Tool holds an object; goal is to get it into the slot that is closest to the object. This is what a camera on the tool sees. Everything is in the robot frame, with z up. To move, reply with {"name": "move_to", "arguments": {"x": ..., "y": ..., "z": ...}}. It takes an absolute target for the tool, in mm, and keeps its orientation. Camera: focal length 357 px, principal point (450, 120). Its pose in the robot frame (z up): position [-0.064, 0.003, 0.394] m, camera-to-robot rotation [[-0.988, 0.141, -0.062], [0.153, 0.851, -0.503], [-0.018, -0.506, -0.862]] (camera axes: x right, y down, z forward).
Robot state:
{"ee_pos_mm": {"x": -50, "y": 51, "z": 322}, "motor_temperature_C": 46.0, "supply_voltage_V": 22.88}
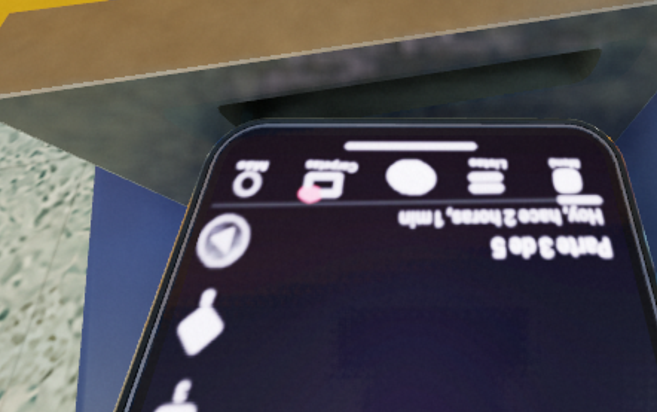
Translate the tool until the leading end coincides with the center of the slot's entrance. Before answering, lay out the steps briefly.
Now at {"x": -50, "y": 51, "z": 322}
Move by {"x": 0, "y": -7, "z": 2}
x: -50 + 0 = -50
y: 51 - 7 = 44
z: 322 + 2 = 324
Answer: {"name": "move_to", "arguments": {"x": -50, "y": 44, "z": 324}}
